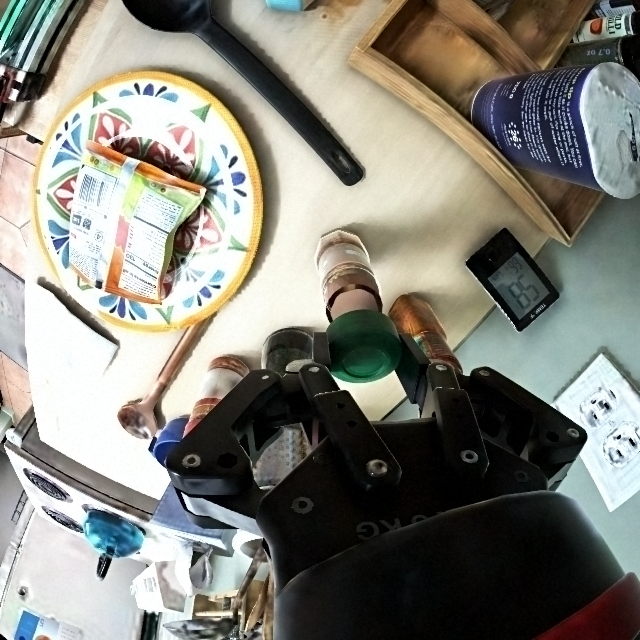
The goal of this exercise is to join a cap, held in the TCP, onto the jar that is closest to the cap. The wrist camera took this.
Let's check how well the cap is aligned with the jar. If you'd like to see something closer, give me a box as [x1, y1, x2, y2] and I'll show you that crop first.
[310, 250, 460, 400]
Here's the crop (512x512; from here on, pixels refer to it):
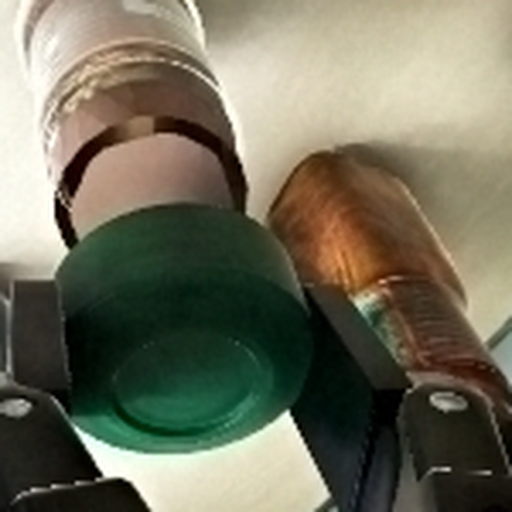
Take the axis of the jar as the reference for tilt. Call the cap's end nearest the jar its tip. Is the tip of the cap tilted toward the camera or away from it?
toward
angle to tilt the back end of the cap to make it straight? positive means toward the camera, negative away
+8°
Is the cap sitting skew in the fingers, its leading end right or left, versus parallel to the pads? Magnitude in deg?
1° right
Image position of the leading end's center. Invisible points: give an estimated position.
[172, 299]
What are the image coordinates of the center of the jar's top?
[151, 206]
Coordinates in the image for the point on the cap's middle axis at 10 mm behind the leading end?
[179, 343]
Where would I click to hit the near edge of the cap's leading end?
[148, 205]
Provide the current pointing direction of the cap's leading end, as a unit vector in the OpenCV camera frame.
[-0.02, -0.65, 0.76]
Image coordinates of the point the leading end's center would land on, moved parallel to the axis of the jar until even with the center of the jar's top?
[152, 216]
